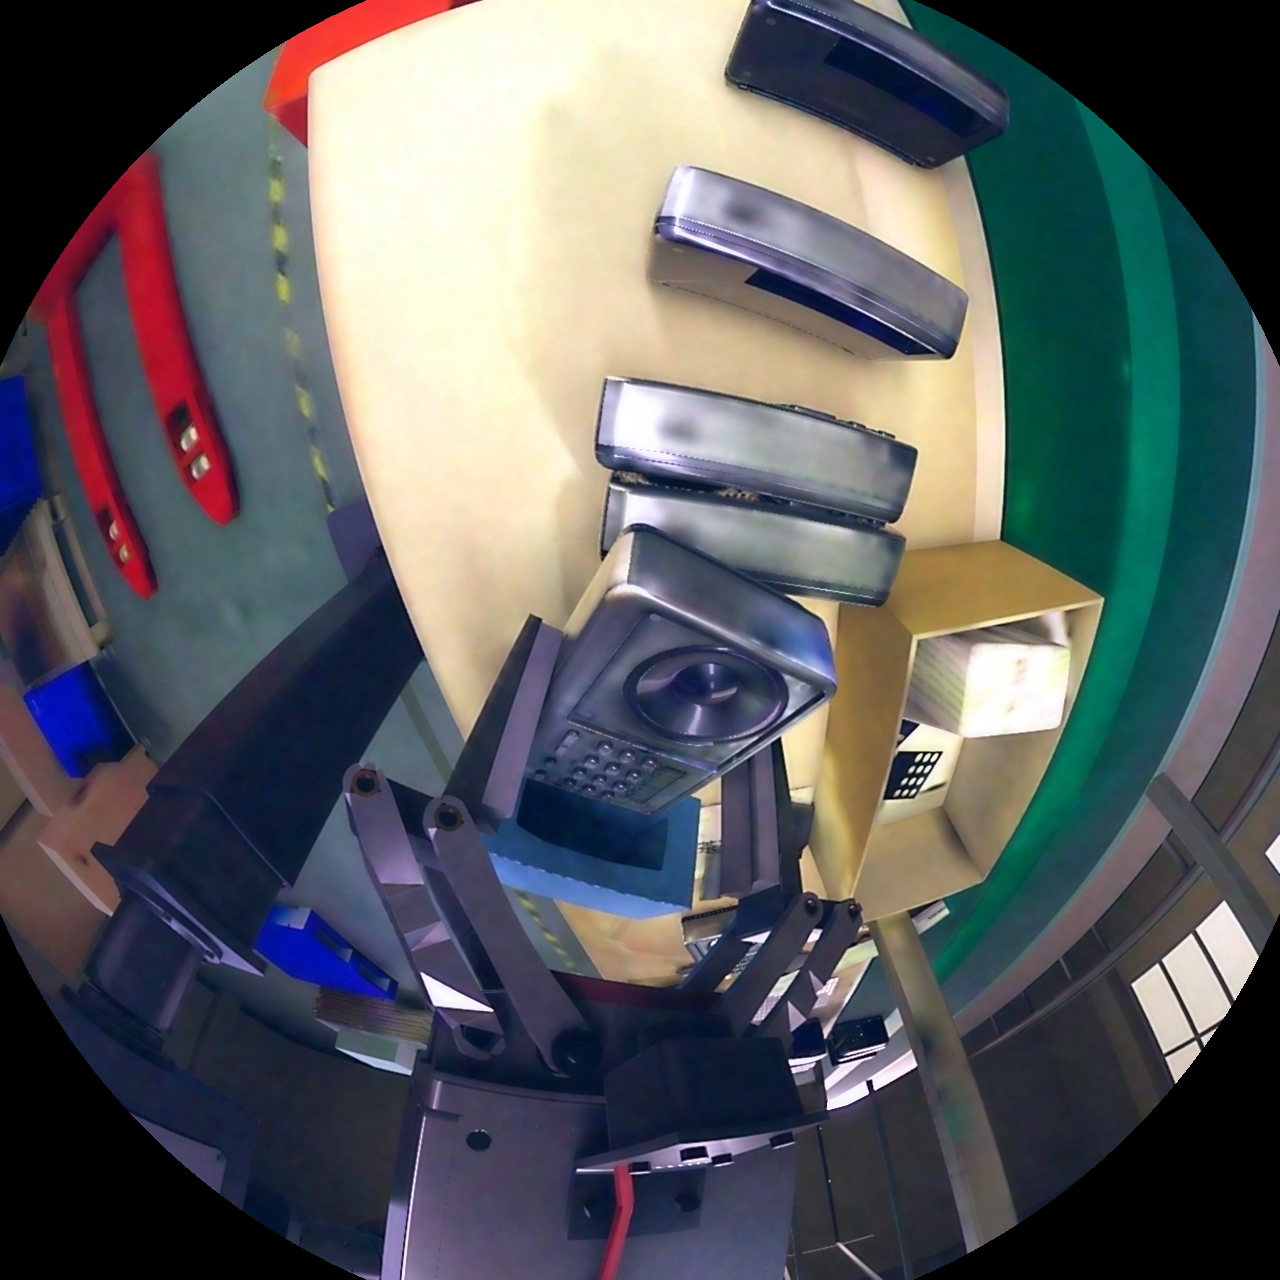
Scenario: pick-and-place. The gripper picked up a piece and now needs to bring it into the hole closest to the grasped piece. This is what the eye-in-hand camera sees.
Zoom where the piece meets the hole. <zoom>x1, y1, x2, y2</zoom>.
<zoom>340, 430, 890, 980</zoom>
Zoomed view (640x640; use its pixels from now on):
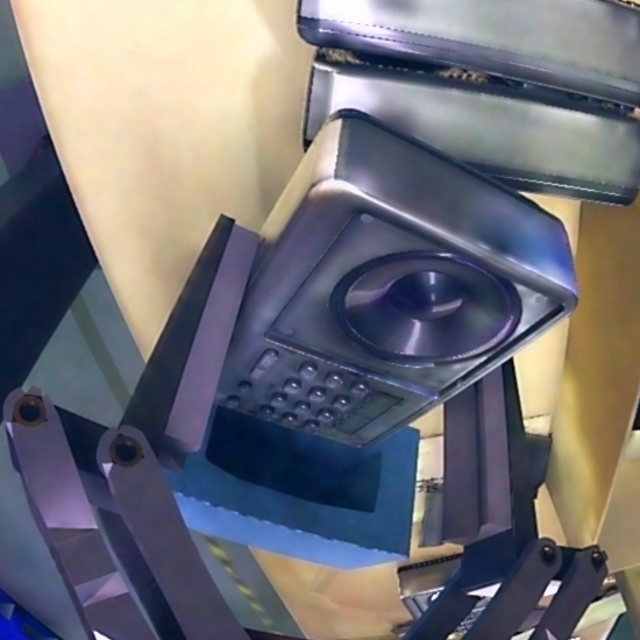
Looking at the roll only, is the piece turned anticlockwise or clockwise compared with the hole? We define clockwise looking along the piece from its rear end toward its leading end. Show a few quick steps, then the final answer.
Across its leading end, its midline runs from (201, 363) to (362, 418)
Matched to the hole, that would run from (202, 361) to (362, 420)
So it's rolled about 2° anticlockwise
Answer: Anticlockwise
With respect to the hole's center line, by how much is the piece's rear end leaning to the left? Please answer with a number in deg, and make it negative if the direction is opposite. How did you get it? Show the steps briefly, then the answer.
Leading end at (285, 393)
50 mm back along its center line: (348, 329)
If it were straight, that would be at (351, 332)
The difference has a component of 3.7 px to the left
At about 3.13 px/mm, that's 3.7 / 3.13 = 1.2 mm
Its rear end leans asin(1.2 / 50) = 1° that way, so its leading end points to the right
Answer: 1
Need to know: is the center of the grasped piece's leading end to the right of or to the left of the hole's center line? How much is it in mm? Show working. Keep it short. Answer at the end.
Leading end at (285, 393), hole at (299, 456)
Gap along the axis ≈ 19.4 mm
Pushed straight in, it lands at (265, 410)
Its miss has a component of 36.9 px to the left
Scale that way ≈ 2.44 px/mm
Offset = 36.9 / 2.44 = 15.1 mm
Answer: Left, 15.1 mm
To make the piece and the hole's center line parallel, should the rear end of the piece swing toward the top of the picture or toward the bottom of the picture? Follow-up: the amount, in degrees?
Down, 1°
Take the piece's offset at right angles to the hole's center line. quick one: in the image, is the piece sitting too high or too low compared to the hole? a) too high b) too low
a
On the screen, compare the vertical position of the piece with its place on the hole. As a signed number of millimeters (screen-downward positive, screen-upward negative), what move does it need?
+16.0 mm
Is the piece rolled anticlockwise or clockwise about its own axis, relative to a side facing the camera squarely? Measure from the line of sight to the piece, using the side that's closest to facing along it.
Anticlockwise
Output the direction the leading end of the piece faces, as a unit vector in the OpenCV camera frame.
[-0.45, 0.58, 0.68]
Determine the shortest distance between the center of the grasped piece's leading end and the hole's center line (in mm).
22.1 mm
